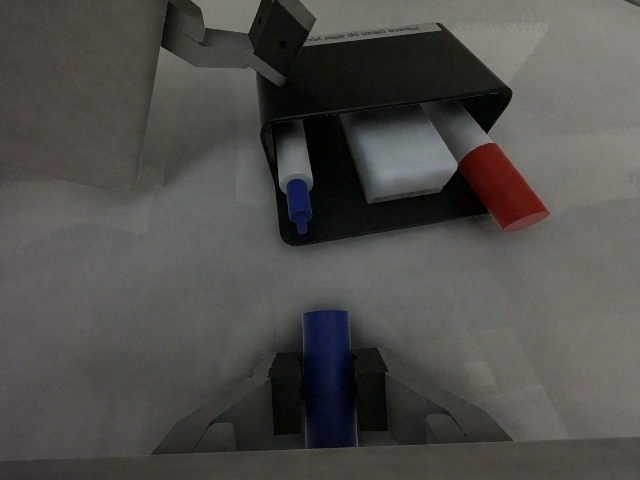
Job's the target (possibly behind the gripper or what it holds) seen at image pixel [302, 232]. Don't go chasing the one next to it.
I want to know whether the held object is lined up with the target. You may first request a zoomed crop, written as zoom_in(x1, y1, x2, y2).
zoom_in(220, 180, 470, 430)
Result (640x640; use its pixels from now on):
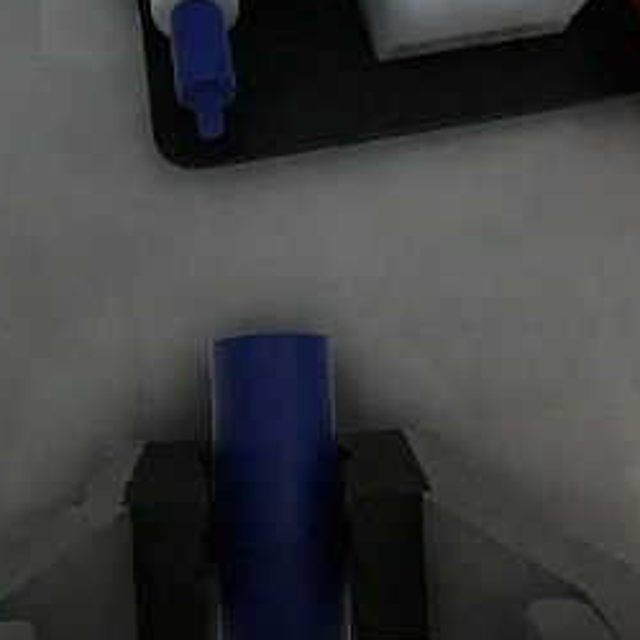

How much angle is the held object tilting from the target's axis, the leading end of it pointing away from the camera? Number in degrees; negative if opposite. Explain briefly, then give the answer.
If it were straight, the held object would be seen about 82° from end-on
It's seen about 83° from end-on
Its back end leans 83 - 82 = 1° away from the camera, so its leading end points toward the camera
Answer: -1

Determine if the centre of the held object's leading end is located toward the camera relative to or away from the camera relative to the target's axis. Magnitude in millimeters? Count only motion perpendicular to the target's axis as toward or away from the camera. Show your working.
Leading end at (269, 342), target at (212, 133)
Gap along the axis ≈ 35.4 mm
Pushed straight on, it lands at (236, 149)
Its miss has a component of 19.5 px away from the camera
Scale that way ≈ 2.61 px/mm
Offset = 19.5 / 2.61 = 7.5 mm
Answer: away, 7.5 mm

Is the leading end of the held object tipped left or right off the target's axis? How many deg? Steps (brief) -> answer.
Leading end at (269, 342)
30 mm back along its center line: (281, 572)
If it were straight, that would be at (309, 570)
The difference has a component of 28.2 px left
At about 7.36 px/mm, that's 28.2 / 7.36 = 3.8 mm
Its back end leans asin(3.8 / 30) = 7° that way, so its leading end points right
Answer: right, 7 degrees

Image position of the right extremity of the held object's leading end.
(328, 339)

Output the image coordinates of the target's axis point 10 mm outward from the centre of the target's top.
(219, 184)

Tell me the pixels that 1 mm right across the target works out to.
5.7

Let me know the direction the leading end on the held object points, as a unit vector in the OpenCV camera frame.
[-0.04, -0.90, 0.44]

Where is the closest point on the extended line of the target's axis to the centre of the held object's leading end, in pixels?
(243, 339)
